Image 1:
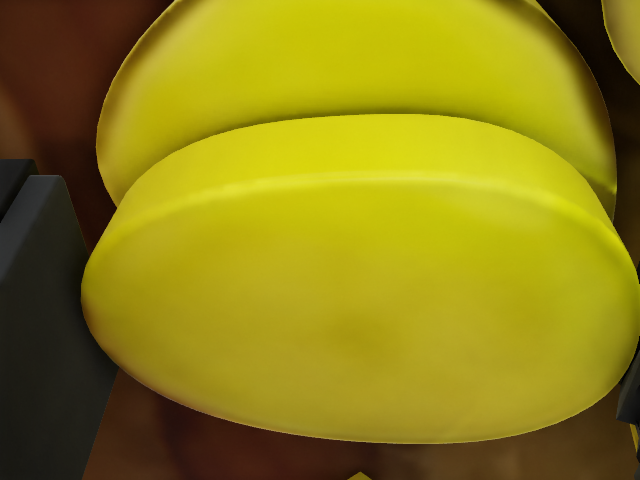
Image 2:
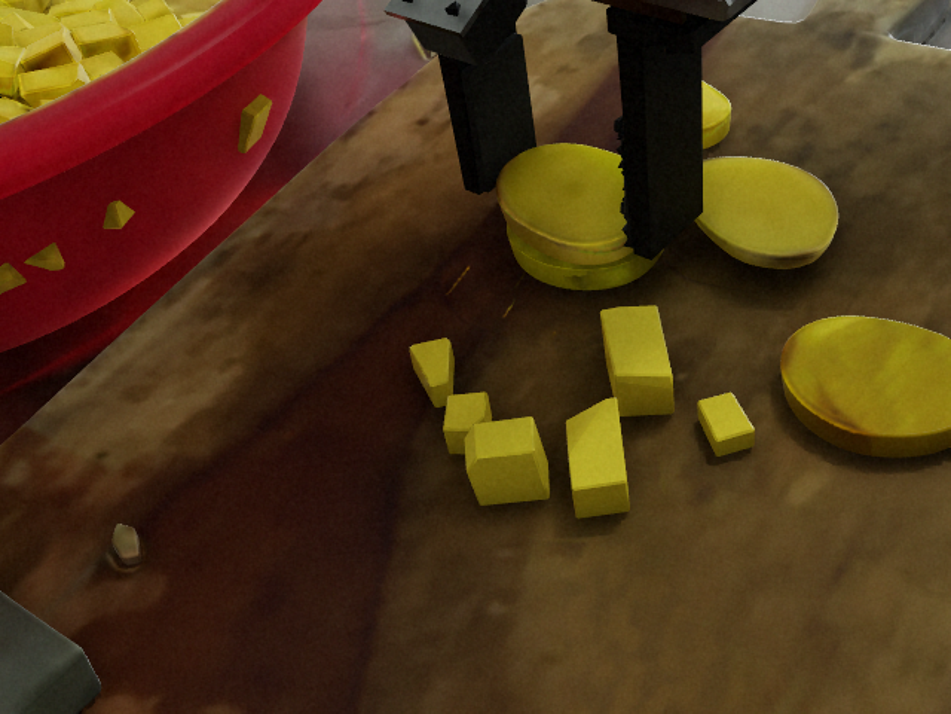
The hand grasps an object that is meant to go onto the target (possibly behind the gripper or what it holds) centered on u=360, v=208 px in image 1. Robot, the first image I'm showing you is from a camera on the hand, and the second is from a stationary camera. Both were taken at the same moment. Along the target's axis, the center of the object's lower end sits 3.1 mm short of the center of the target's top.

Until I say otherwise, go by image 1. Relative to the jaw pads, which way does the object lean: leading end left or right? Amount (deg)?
0 degrees

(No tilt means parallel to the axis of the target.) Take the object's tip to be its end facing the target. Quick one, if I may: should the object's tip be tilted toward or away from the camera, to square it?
Away

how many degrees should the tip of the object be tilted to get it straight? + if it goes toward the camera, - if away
-4°

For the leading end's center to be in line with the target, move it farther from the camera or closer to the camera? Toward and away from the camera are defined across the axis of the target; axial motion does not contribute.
closer

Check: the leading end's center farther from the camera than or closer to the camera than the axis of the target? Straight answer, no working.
farther

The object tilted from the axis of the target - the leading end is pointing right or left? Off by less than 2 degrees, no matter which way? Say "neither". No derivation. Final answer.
neither

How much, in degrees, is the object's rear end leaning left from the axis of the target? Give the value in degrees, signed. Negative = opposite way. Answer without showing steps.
-1

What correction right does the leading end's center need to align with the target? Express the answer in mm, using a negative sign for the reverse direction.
0

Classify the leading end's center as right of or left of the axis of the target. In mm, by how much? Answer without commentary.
0 mm
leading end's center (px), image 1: (360, 262)
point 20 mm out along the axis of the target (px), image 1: (359, 347)
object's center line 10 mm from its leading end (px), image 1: (360, 333)
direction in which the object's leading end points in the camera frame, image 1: [0.04, -0.71, 0.70]
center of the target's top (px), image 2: (587, 213)
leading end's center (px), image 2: (577, 214)
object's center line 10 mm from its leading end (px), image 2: (572, 190)
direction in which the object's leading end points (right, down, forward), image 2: [0.19, 0.68, 0.71]
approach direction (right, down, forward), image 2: [0.14, 0.73, 0.67]
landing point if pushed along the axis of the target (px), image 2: (577, 221)
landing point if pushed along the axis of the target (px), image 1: (361, 244)
